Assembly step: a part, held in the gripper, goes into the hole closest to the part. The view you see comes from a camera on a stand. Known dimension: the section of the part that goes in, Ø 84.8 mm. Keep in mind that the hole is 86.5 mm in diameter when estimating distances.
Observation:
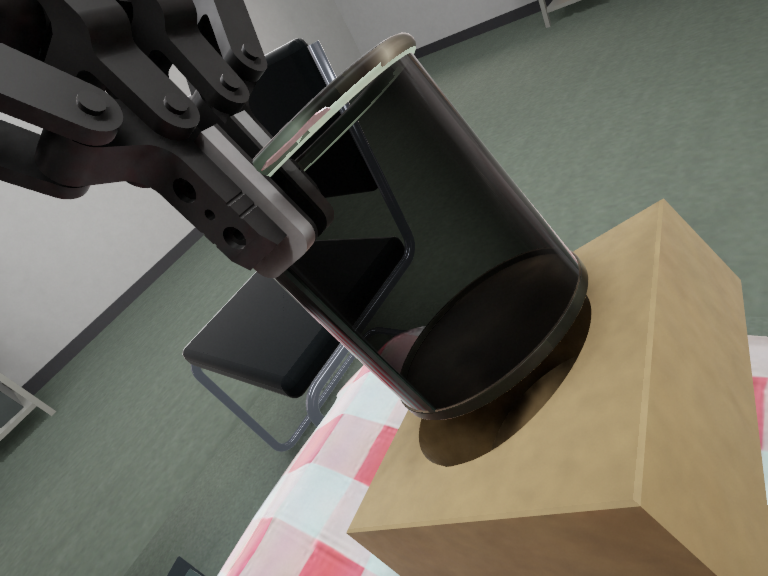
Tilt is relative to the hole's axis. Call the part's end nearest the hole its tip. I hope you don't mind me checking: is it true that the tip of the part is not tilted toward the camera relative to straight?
Yes

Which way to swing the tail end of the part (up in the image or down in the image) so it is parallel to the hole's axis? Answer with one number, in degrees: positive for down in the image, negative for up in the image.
+5

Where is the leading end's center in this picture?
[486, 330]

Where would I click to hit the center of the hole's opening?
[495, 368]

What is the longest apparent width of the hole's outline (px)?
229 px

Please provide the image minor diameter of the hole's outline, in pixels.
100 px

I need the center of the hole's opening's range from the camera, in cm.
19.0 cm

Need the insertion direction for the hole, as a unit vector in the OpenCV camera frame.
[0.74, 0.66, 0.14]

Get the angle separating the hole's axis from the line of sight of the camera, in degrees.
66°

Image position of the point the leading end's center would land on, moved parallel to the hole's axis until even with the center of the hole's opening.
[509, 352]
